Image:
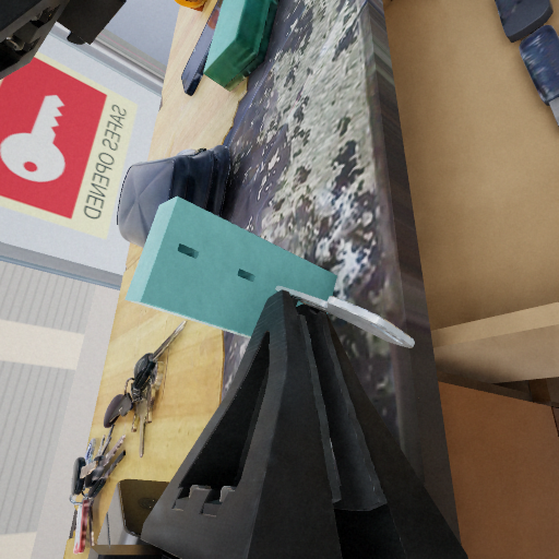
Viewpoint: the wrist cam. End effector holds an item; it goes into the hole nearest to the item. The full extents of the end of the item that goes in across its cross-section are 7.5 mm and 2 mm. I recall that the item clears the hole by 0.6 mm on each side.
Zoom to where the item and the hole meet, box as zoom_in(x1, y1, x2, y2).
zoom_in(200, 200, 350, 350)
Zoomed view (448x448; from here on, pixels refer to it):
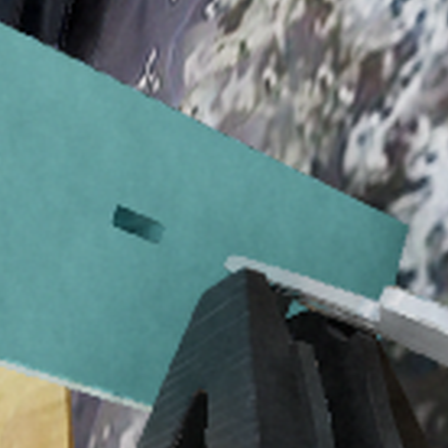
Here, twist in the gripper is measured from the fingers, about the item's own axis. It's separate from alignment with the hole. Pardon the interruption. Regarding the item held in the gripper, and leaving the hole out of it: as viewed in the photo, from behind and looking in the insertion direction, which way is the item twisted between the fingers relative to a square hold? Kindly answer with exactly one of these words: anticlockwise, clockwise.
clockwise
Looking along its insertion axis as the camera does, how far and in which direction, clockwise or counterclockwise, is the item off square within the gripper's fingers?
It's 11.4° clockwise off square in the fingers.
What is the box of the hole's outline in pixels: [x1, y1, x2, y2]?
[110, 204, 165, 245]
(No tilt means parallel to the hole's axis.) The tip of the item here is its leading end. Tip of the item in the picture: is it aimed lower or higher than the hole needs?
higher
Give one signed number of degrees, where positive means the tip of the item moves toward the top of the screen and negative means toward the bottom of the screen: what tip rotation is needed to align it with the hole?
-9.3
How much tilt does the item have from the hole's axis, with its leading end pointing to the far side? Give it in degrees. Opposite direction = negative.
6.4
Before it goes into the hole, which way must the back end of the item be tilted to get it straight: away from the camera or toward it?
The back end must be tilted 6.4° away from the camera.
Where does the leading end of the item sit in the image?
(232, 266)
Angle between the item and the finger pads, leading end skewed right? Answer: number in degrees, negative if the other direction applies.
-5.0
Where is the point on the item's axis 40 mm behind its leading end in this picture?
(426, 337)
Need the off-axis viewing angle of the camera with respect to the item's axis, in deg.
30.7°
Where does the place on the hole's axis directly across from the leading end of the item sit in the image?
(235, 222)
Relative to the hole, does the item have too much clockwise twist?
Yes.
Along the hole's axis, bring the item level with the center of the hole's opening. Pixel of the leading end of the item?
(135, 263)
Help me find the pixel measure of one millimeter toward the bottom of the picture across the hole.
6.8
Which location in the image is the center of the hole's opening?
(138, 225)
